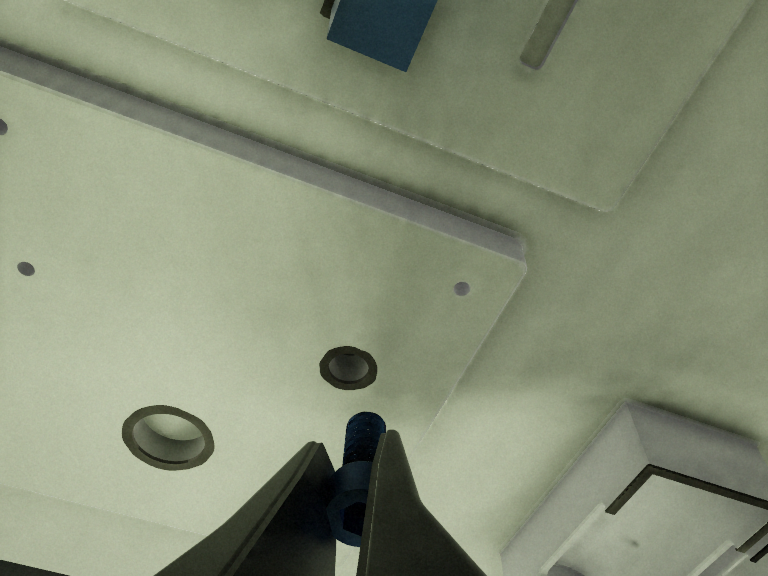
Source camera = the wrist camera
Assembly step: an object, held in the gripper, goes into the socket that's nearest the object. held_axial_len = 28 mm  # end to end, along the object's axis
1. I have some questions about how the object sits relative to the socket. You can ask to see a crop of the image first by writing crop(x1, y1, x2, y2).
crop(230, 306, 500, 576)
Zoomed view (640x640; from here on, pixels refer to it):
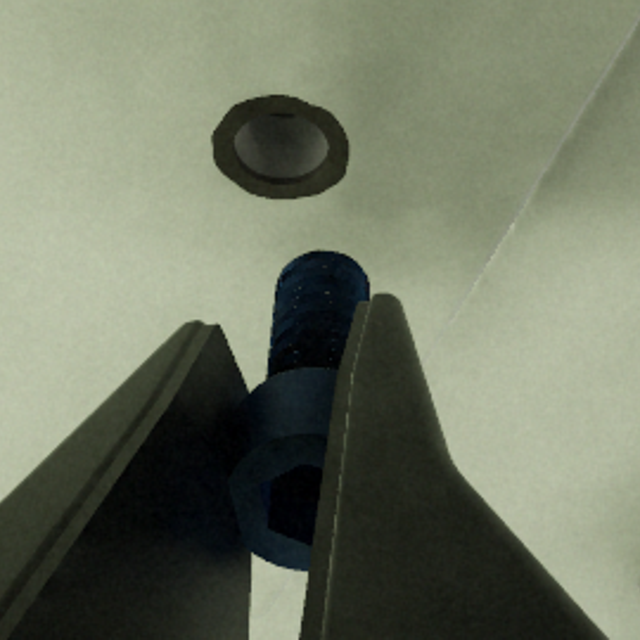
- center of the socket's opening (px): (280, 149)
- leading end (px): (322, 286)
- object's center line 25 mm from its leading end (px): (311, 476)
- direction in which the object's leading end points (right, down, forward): [0.01, -0.38, 0.92]
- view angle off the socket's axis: 41°
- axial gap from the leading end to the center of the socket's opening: 12.2 mm
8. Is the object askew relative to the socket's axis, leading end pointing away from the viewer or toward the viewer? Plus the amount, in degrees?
away, 12°
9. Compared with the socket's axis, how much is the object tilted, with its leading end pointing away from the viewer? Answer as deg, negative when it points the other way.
12
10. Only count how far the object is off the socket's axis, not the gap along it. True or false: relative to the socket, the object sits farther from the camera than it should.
True
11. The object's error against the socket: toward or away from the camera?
Away
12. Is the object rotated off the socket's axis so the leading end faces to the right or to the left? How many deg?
right, 1°
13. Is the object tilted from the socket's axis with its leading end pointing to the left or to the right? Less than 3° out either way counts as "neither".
neither
